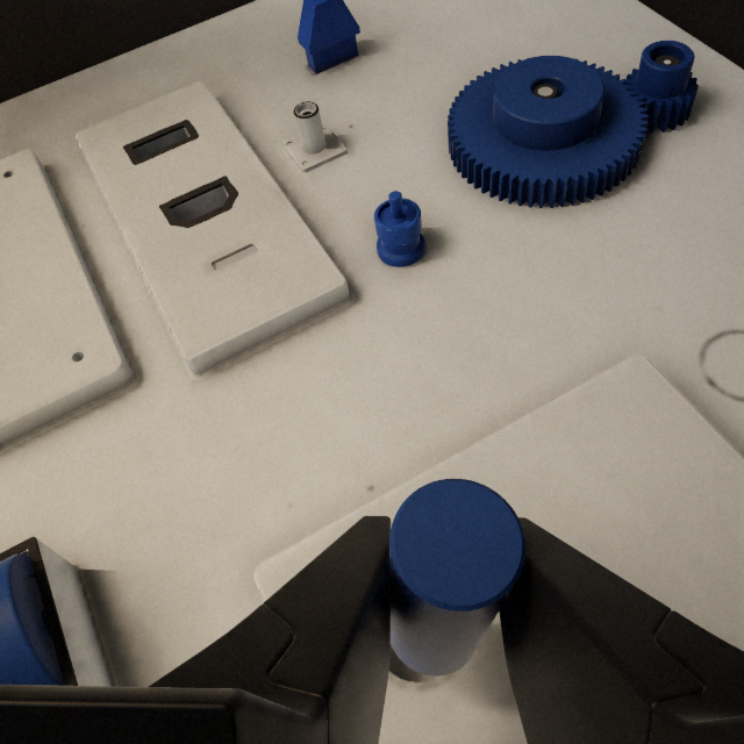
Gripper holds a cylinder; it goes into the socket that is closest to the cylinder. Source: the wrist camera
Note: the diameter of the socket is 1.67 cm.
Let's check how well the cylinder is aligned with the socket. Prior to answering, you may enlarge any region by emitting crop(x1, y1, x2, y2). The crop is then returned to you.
crop(250, 374, 620, 744)
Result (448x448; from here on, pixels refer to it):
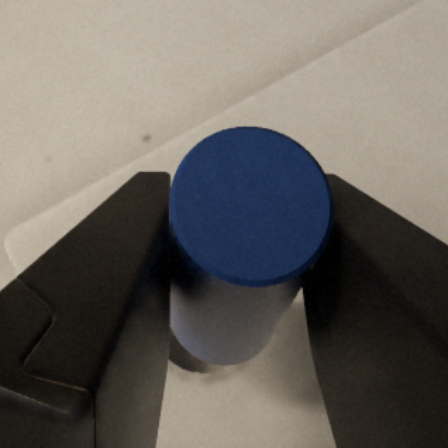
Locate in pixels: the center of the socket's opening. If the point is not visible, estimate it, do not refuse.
(203, 318)
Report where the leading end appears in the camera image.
(222, 306)
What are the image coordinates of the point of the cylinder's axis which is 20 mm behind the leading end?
(231, 273)
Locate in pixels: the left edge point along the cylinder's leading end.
(166, 307)
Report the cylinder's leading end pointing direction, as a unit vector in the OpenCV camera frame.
[0.01, 0.51, 0.86]
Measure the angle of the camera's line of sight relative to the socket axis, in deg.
14°
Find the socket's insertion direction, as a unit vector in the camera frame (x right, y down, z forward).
[0.11, 0.55, 0.83]
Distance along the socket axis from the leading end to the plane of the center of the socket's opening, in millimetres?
Can't tell exactly when looking along the axis: about 14 to 31 mm. A look from the side would settle it.
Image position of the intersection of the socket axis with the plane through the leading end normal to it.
(194, 285)
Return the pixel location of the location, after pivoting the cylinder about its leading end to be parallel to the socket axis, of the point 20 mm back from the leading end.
(215, 265)
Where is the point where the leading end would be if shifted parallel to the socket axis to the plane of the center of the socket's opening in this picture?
(227, 338)
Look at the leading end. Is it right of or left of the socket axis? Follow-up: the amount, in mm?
right, 3.9 mm
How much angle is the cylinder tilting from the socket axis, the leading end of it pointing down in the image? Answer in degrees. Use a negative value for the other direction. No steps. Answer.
-3
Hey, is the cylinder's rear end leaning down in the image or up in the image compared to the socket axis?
down
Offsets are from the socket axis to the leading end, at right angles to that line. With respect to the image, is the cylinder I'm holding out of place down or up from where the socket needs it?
down
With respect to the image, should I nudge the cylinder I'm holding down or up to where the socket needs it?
up
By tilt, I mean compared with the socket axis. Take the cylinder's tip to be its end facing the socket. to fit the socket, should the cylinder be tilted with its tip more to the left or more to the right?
right
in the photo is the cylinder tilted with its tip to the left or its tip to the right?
left
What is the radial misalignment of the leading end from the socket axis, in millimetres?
5.0 mm
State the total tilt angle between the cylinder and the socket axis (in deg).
6°
